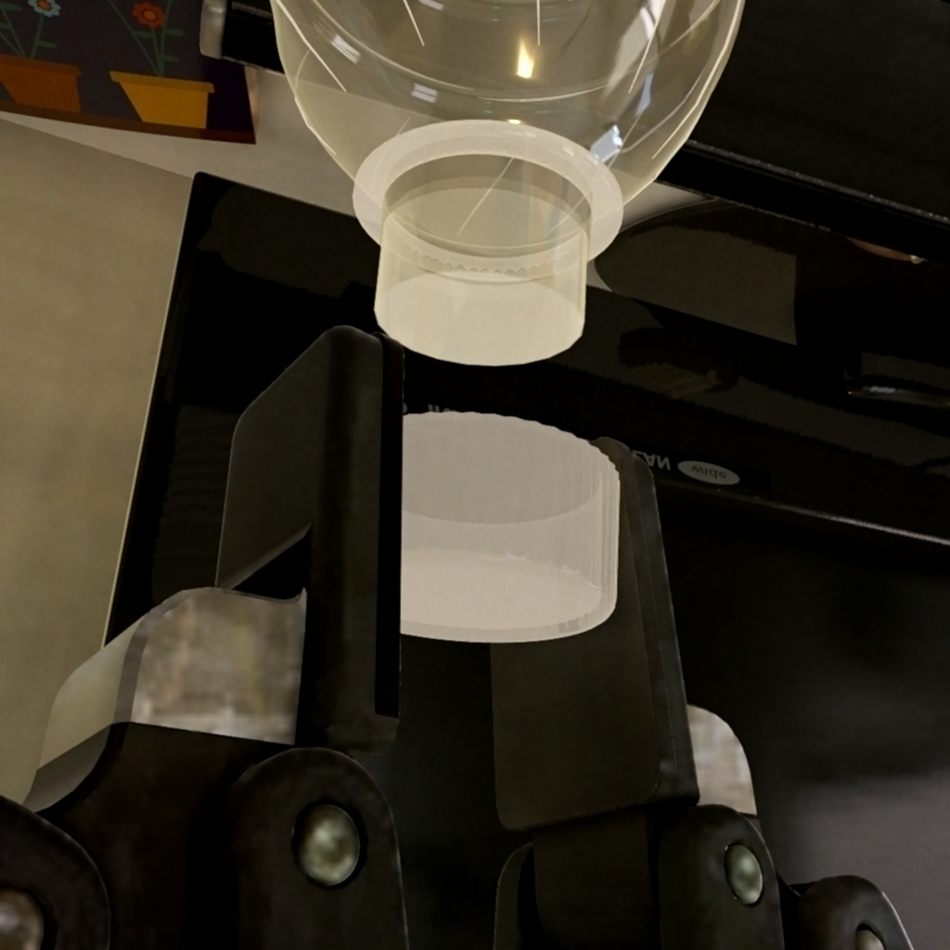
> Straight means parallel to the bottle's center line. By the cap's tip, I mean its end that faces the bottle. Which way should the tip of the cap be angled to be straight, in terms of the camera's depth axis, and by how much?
Toward the camera, 7°
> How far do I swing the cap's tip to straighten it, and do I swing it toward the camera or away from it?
7°, toward the camera
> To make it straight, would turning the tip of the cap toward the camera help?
Yes
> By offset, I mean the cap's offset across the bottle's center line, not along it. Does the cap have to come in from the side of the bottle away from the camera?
No
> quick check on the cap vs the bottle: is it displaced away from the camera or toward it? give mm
toward the camera, 7.5 mm
